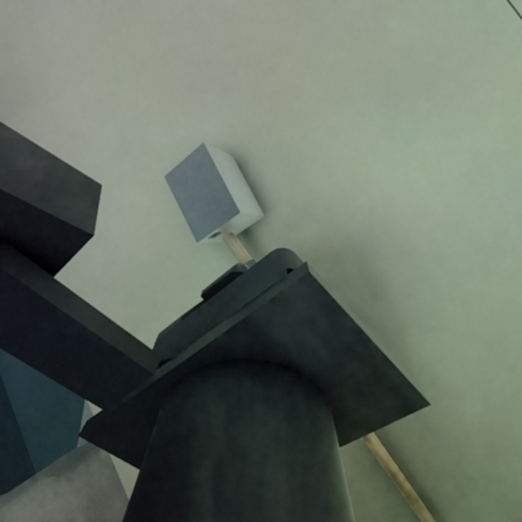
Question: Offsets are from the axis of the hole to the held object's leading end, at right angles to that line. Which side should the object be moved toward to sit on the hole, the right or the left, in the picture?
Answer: left

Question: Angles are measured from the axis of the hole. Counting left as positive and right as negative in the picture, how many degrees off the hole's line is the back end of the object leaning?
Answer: -8°
